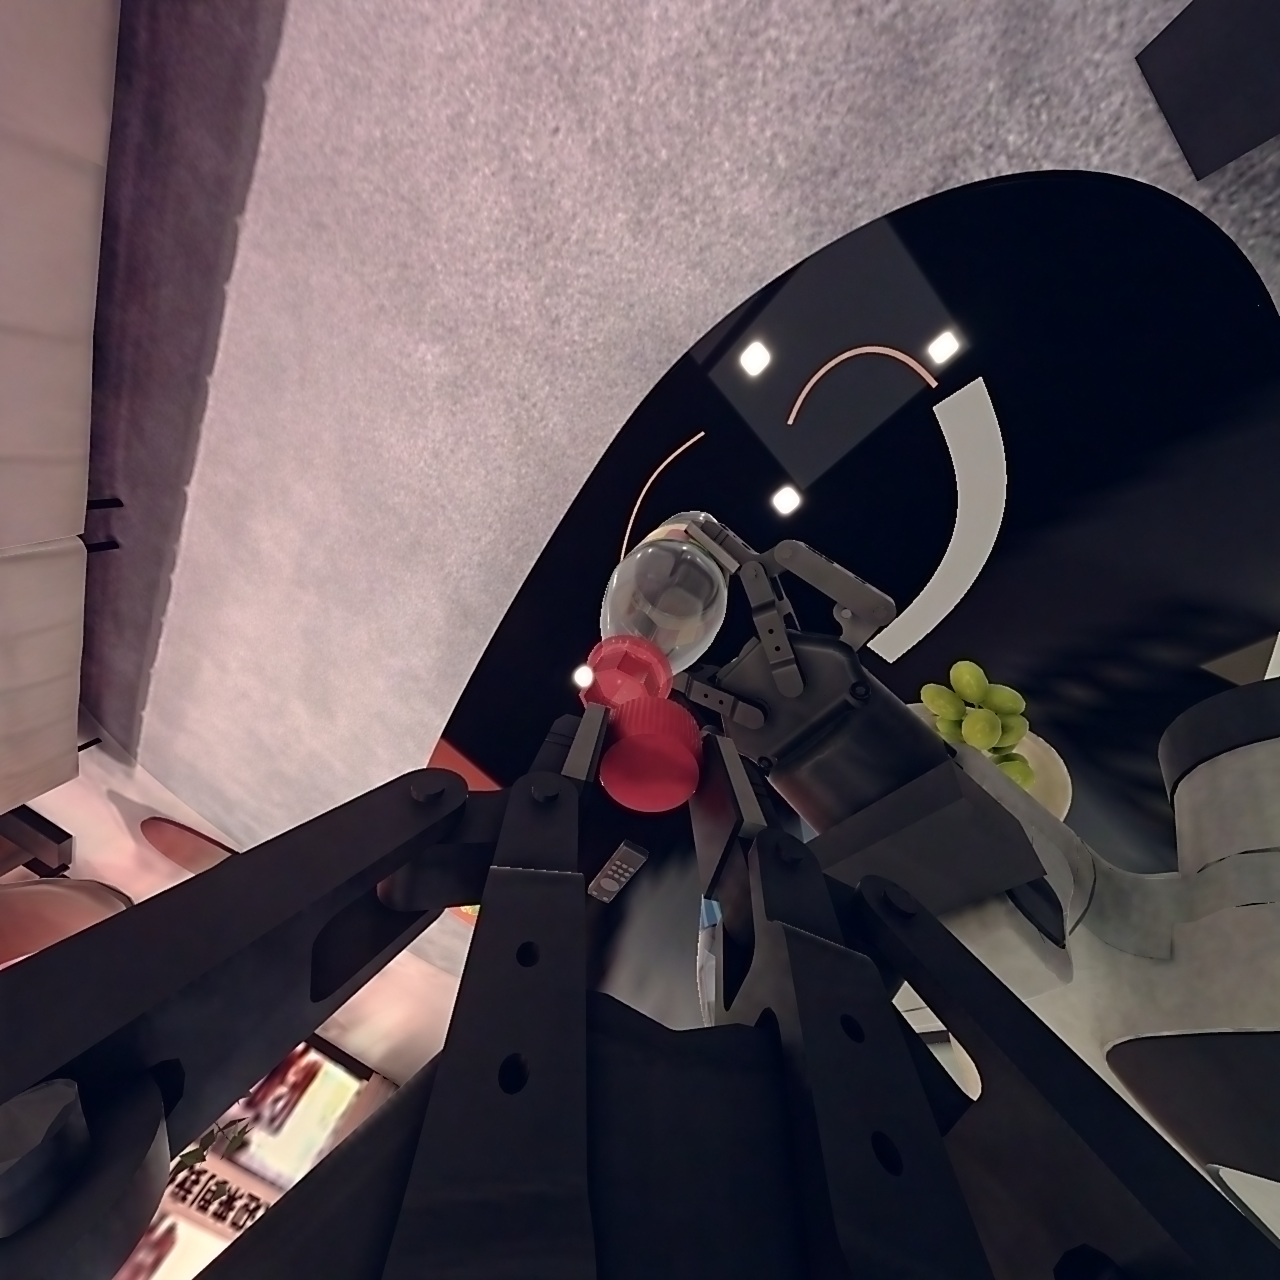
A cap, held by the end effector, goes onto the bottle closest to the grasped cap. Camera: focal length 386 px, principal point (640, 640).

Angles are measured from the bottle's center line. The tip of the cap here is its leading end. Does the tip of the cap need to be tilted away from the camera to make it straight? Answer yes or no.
no
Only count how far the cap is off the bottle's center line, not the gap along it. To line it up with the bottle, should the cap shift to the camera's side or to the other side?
the camera's side
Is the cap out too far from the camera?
Yes
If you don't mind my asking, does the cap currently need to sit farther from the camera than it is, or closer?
closer
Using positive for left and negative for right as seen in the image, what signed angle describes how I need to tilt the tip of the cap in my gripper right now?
-8°
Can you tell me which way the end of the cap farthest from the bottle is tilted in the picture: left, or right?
Right
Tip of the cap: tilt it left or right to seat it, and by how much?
Right by 8°
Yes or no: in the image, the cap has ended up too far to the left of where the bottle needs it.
No
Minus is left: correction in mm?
-14.7 mm
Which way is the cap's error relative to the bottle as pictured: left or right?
Right
